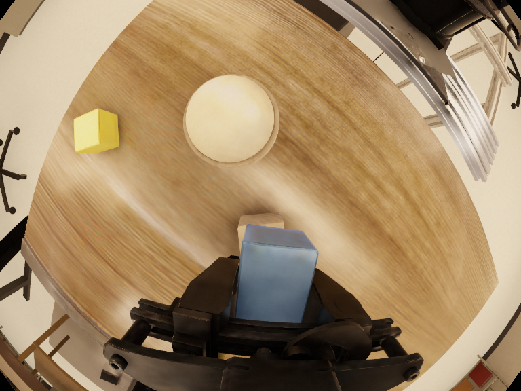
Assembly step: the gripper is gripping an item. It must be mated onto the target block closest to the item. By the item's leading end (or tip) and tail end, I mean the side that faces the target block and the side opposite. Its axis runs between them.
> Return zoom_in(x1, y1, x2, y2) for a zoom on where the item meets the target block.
zoom_in(210, 150, 400, 340)
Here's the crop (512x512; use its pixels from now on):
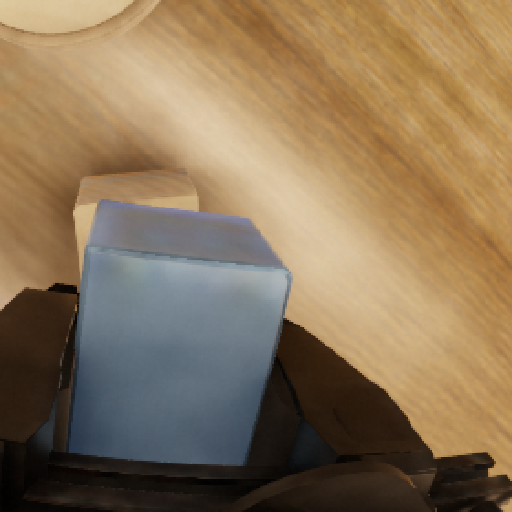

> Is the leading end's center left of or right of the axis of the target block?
right

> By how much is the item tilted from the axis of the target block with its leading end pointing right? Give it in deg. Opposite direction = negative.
1

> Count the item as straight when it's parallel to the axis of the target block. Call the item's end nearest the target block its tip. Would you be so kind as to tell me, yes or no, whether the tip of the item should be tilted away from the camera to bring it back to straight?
No

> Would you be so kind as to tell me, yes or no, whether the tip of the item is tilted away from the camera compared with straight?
Yes

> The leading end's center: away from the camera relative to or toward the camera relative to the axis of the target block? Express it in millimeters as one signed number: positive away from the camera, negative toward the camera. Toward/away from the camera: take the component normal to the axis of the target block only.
-5.1

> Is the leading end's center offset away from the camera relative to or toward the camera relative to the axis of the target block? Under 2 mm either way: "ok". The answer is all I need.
toward

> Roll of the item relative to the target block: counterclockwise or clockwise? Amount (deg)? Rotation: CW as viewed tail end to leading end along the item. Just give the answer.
clockwise, 11 degrees

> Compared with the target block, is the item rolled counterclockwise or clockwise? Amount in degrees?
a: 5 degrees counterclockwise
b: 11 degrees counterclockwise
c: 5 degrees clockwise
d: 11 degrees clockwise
d

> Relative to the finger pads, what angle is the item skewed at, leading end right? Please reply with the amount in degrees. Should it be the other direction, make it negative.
0

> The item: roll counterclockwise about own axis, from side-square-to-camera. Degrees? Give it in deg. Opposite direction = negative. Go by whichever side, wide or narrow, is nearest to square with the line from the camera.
-12
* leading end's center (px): (155, 350)
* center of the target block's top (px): (144, 316)
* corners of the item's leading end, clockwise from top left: (97, 198), (255, 216), (203, 468), (68, 455)
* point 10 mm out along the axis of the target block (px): (145, 335)
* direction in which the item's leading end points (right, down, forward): [0.00, -0.09, 1.00]
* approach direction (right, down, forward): [-0.02, -0.13, 0.99]
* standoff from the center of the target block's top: 26.2 mm
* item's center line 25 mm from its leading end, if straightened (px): (163, 423)
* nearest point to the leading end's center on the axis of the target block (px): (148, 371)
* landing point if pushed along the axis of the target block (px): (150, 296)
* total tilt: 3 degrees
